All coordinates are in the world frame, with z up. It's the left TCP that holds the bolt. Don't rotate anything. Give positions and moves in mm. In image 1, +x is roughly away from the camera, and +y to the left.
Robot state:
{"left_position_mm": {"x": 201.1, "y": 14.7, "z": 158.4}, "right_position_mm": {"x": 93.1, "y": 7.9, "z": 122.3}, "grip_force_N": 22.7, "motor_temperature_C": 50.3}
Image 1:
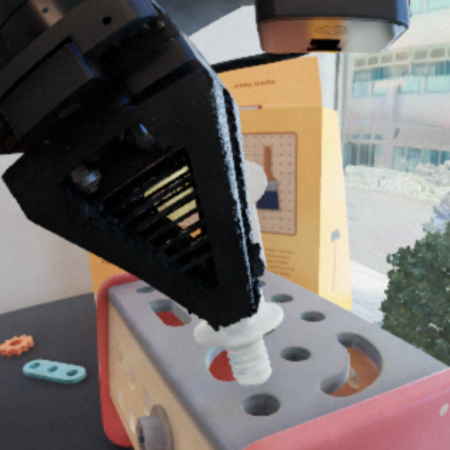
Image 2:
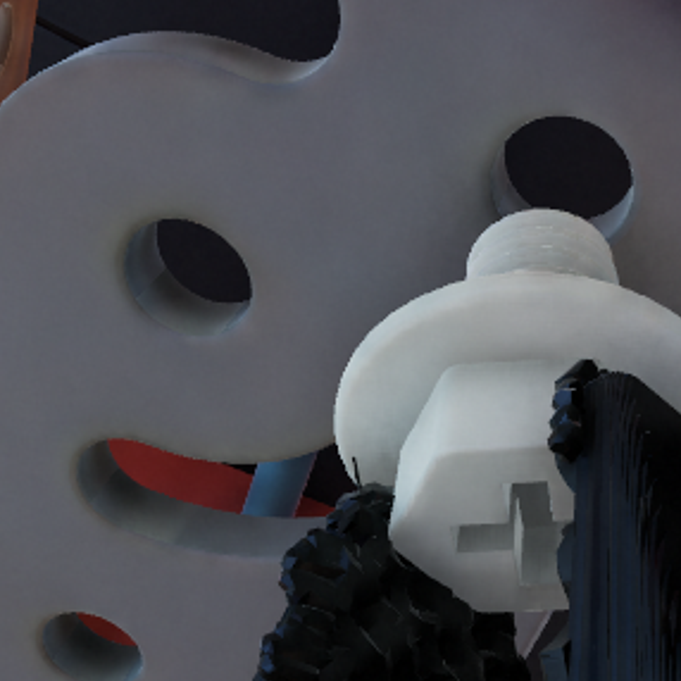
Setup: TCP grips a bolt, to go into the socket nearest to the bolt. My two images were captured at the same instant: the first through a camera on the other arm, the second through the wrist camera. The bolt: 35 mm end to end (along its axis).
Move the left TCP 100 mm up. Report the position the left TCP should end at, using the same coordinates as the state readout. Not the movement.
{"x": 201.1, "y": 14.7, "z": 258.4}
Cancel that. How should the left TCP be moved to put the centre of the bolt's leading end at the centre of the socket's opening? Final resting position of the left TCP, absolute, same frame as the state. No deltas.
{"x": 198.6, "y": 12.4, "z": 148.0}
